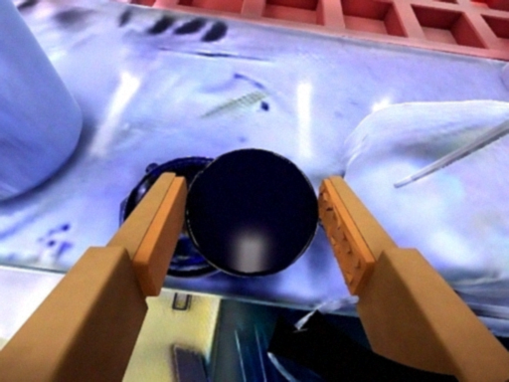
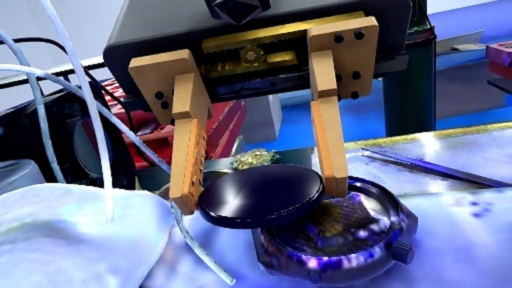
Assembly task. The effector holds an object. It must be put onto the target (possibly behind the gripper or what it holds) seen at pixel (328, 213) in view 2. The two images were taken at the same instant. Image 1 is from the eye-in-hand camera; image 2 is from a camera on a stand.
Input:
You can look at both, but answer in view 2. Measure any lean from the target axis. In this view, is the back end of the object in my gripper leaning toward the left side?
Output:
No
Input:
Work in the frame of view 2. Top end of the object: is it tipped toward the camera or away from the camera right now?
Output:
away
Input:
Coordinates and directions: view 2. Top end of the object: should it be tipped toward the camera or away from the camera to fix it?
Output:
toward
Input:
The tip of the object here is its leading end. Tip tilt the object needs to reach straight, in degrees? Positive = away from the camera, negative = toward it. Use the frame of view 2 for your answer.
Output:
+6.4°
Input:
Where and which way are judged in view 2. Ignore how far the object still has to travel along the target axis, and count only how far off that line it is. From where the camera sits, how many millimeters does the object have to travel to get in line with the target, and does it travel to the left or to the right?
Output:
21.4 mm, to the right
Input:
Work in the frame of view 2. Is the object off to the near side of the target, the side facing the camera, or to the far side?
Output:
far
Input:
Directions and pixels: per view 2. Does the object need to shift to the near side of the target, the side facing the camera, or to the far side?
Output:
near
